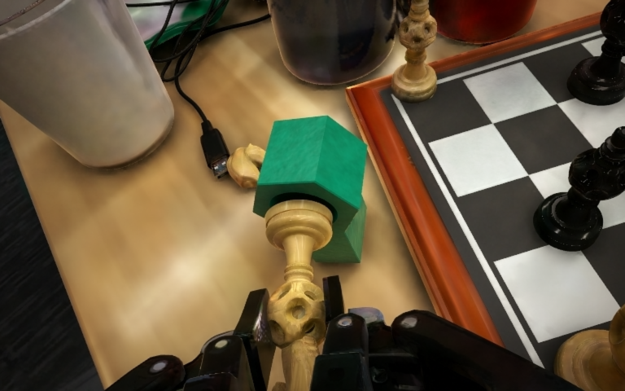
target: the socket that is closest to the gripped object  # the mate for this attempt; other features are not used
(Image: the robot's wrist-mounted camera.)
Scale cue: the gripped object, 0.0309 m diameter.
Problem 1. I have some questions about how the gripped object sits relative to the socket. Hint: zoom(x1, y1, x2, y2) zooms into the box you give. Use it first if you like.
zoom(170, 100, 450, 380)
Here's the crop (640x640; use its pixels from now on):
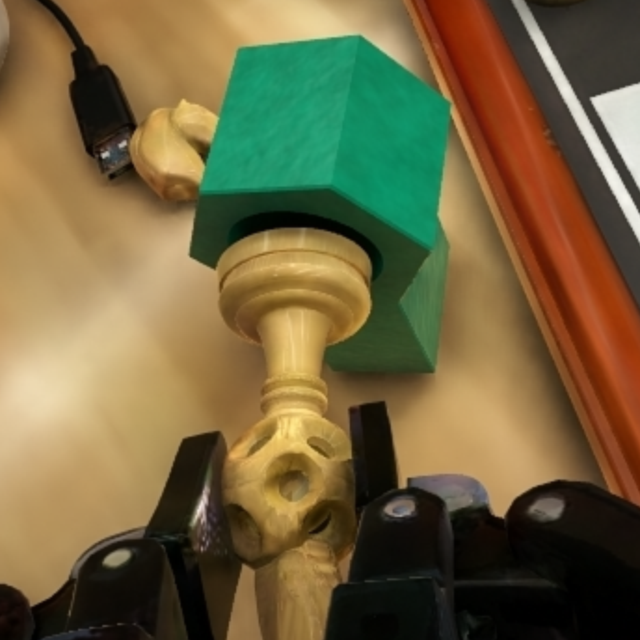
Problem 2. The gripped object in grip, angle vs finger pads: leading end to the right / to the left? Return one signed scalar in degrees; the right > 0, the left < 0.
5
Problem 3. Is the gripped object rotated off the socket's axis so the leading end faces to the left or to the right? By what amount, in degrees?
Left, 11°
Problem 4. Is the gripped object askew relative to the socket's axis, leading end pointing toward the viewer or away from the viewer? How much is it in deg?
Away, 6°
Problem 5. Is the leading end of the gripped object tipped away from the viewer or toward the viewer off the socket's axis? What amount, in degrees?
Away, 6°
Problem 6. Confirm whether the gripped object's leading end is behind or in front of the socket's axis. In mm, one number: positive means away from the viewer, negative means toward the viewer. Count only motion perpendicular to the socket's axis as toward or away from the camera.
2.1
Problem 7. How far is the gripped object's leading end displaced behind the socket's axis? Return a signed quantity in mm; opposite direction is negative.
2.1
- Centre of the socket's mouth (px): (304, 254)
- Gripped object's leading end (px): (294, 272)
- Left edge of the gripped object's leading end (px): (216, 268)
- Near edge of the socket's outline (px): (313, 214)
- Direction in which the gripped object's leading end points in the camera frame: [-0.03, -0.81, 0.58]
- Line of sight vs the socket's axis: 62°
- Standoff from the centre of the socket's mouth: 3.3 mm
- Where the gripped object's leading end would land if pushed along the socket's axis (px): (297, 257)
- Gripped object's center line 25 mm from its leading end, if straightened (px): (270, 389)
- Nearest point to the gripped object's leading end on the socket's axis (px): (301, 268)
